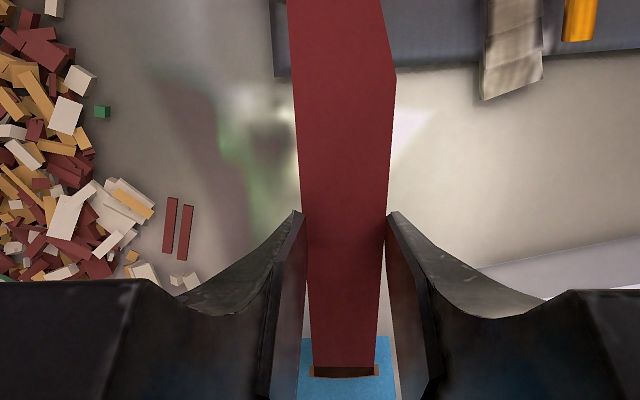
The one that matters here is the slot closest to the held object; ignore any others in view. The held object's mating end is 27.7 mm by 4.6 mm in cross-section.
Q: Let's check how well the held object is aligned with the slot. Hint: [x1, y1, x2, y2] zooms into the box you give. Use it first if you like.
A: [230, 140, 490, 400]
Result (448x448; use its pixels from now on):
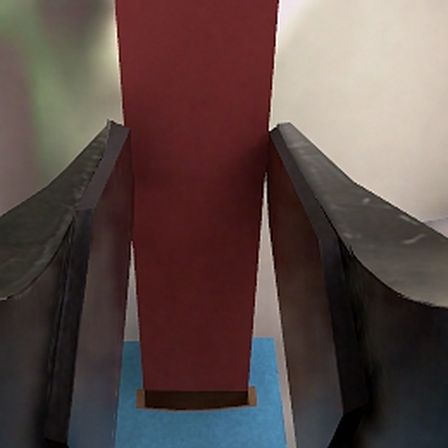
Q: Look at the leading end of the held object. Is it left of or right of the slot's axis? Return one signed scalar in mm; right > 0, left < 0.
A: 0.0
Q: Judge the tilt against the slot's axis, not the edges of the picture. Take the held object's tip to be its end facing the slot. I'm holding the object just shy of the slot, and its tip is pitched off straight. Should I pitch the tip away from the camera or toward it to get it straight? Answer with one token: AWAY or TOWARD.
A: AWAY
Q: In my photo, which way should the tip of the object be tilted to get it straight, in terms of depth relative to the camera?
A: Away from the camera
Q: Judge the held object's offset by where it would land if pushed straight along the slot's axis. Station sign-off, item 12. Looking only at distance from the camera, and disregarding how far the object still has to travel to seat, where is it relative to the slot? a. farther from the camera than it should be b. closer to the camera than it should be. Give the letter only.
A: b
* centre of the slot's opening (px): (196, 399)
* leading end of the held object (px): (195, 384)
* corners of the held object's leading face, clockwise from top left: (144, 377), (247, 377), (248, 391), (143, 390)
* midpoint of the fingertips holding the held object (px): (196, 119)
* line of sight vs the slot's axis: 25 degrees
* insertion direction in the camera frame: [0.06, 0.73, 0.68]
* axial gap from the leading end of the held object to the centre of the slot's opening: 13.0 mm
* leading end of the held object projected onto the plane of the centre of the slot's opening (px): (196, 406)
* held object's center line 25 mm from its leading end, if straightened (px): (193, 335)
